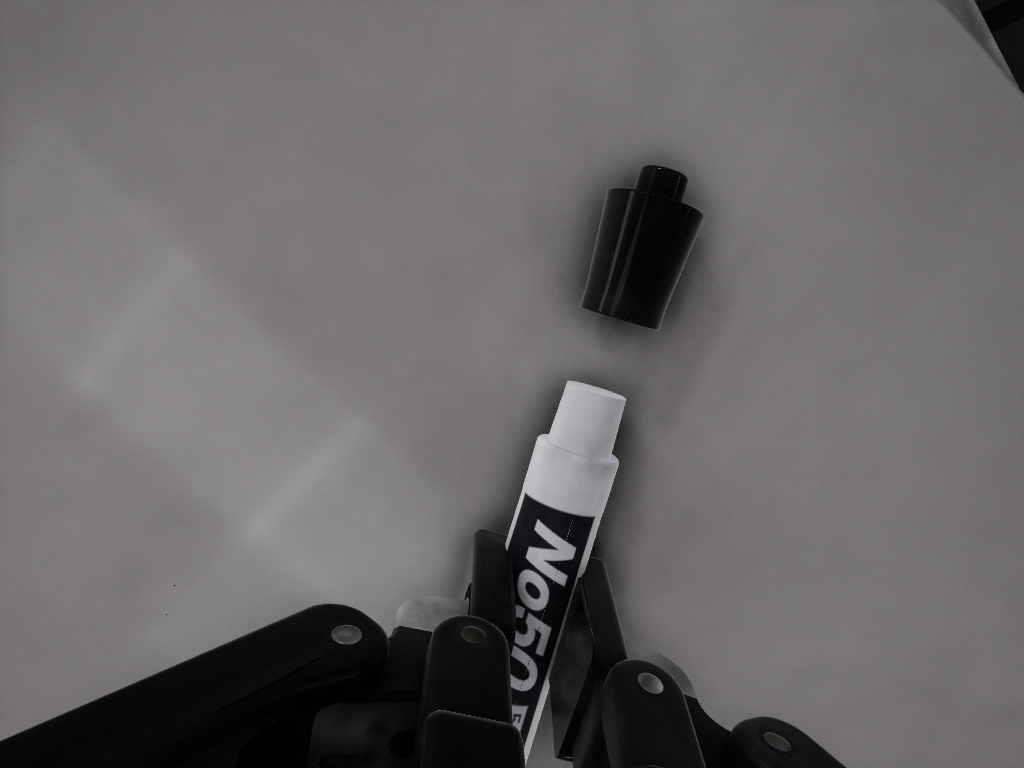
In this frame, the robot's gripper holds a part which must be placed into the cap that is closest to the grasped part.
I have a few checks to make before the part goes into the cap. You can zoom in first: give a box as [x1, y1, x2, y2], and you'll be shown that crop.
[380, 230, 790, 640]
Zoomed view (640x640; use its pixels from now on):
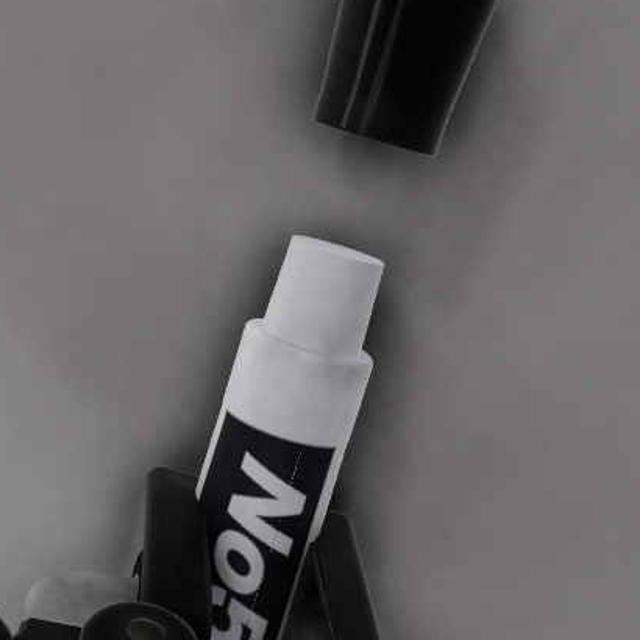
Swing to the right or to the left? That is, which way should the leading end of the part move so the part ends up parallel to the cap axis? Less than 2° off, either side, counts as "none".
none
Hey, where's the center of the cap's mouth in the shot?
(372, 139)
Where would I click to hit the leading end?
(338, 249)
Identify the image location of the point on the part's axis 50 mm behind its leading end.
(226, 610)
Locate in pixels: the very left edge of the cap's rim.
(321, 123)
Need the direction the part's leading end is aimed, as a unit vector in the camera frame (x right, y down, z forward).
[0.28, -0.95, -0.13]
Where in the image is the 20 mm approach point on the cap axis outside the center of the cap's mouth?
(324, 292)
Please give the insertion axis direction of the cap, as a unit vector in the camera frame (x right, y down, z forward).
[0.28, -0.95, -0.13]
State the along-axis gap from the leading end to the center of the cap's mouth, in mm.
14.5 mm
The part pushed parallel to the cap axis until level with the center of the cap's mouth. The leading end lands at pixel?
(373, 139)
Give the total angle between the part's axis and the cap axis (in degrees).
0°
